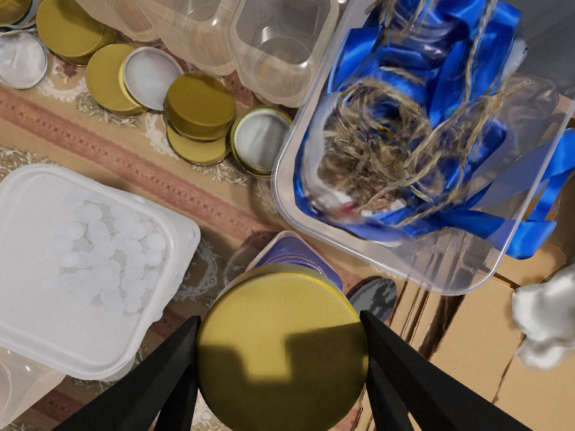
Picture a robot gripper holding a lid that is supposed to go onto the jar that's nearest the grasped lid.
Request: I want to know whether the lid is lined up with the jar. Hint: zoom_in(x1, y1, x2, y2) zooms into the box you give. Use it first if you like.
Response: zoom_in(160, 141, 450, 431)
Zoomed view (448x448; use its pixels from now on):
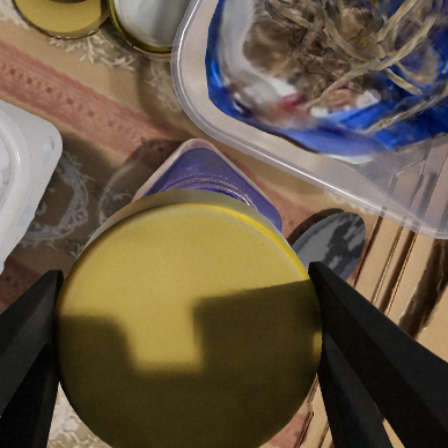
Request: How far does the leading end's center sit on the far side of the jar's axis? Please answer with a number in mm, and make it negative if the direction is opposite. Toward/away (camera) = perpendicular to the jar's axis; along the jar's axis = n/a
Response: -10.8
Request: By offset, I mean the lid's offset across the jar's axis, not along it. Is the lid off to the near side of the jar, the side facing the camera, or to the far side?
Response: near
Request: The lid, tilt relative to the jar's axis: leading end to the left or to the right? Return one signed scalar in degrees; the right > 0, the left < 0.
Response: 0
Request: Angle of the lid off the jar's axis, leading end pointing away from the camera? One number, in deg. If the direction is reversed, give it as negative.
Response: -1
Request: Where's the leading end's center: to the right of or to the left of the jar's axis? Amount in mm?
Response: 6.5 mm left
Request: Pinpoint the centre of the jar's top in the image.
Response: (204, 245)
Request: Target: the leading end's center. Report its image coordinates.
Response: (187, 305)
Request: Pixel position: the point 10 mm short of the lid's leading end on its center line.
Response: (187, 326)
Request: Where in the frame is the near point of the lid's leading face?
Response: (178, 188)
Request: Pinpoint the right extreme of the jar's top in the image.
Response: (266, 239)
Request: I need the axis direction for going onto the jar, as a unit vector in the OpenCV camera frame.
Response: [-0.03, -0.03, 1.00]
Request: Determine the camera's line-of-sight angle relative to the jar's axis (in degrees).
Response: 18
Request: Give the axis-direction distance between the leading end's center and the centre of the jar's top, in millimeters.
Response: 78.3
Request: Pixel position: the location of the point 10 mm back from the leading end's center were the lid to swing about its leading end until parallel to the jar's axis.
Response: (188, 325)
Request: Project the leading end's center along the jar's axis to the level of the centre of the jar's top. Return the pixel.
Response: (186, 220)
